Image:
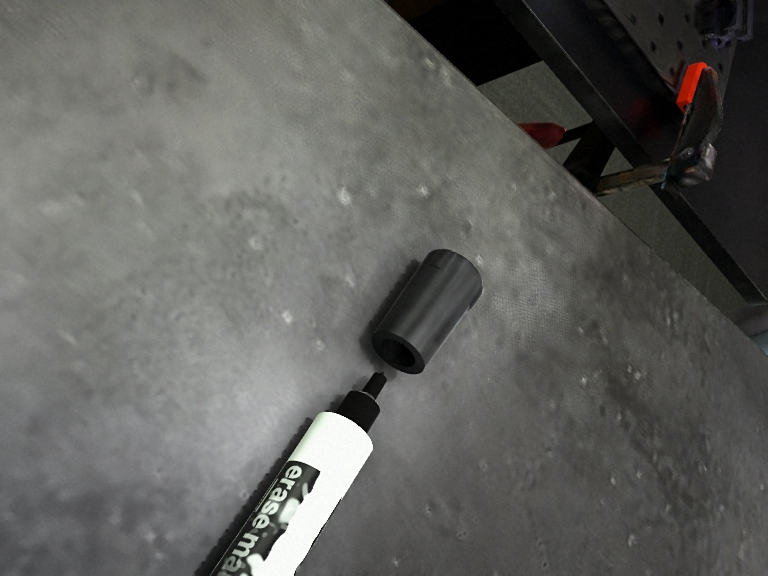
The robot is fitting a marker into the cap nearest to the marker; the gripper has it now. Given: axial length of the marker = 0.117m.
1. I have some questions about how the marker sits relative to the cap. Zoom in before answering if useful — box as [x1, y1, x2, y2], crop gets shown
[310, 300, 460, 450]
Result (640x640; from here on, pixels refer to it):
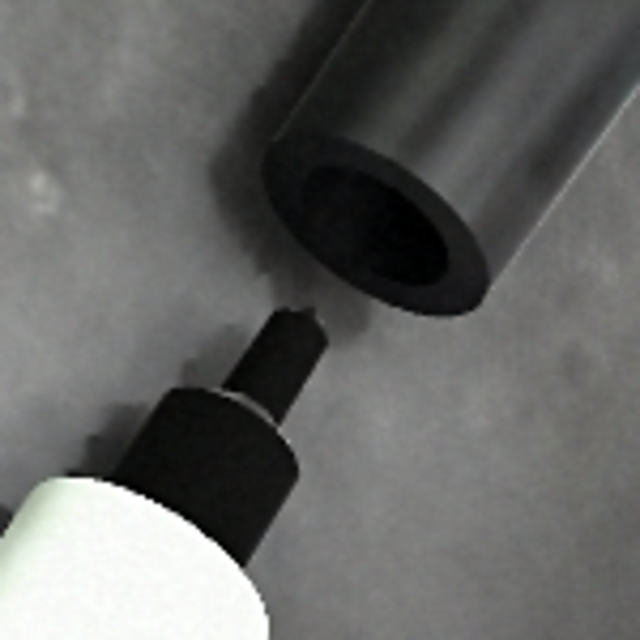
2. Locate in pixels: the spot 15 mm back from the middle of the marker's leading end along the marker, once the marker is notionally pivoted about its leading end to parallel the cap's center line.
(183, 492)
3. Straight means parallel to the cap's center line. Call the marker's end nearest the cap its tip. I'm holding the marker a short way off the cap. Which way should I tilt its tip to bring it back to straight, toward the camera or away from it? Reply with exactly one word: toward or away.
toward
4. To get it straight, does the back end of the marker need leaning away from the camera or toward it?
Away from the camera
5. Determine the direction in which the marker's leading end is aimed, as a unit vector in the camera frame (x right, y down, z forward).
[0.47, -0.67, 0.58]
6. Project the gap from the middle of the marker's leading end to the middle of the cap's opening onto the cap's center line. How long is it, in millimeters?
5.0 mm
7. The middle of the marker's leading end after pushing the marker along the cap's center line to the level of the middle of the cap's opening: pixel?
(356, 248)
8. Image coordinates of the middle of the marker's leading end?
(314, 307)
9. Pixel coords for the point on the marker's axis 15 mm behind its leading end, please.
(195, 492)
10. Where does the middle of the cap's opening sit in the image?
(374, 226)
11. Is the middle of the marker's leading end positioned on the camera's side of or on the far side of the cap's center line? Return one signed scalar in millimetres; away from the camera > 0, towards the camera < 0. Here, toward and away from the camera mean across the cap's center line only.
3.6
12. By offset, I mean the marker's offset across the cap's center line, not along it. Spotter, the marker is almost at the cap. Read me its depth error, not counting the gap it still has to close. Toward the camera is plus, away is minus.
-3.6 mm
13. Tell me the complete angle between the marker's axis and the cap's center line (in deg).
4
